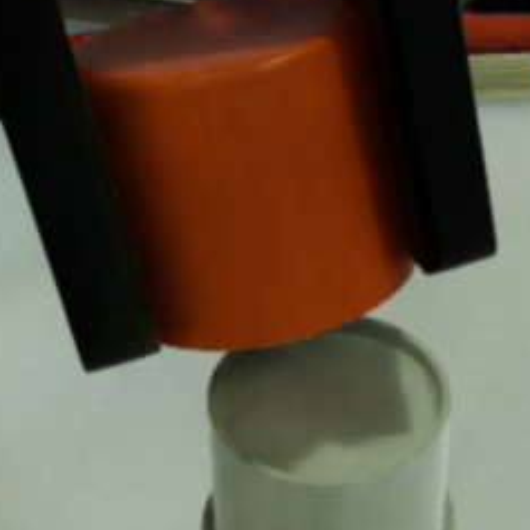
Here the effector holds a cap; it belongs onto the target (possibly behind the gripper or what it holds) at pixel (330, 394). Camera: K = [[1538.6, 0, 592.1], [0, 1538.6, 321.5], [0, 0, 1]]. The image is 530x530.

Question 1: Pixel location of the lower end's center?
(274, 284)
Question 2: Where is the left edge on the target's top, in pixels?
(206, 396)
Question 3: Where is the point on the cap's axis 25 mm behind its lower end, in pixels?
(213, 31)
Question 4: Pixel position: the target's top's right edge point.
(451, 391)
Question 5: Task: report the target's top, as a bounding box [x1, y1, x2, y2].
[206, 313, 449, 484]
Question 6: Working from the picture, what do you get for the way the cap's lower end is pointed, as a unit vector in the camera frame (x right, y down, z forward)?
[0.13, 0.89, 0.45]
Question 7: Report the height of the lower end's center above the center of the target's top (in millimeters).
11.1 mm
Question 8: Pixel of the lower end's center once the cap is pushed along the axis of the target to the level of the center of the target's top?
(277, 367)
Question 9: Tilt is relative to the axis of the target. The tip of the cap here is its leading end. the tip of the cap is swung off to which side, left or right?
right
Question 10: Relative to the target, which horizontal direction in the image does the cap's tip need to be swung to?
Left
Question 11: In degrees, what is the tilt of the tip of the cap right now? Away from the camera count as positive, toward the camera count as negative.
-17.9°
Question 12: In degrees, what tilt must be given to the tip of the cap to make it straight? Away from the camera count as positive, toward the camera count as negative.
+17.9°
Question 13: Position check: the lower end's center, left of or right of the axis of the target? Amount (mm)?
Left, 5.2 mm
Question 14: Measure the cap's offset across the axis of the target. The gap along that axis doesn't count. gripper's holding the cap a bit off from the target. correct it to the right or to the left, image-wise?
to the right
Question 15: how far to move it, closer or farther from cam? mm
closer, 4.0 mm
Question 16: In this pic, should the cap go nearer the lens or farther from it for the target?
Nearer
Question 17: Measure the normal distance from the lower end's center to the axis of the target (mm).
6.5 mm
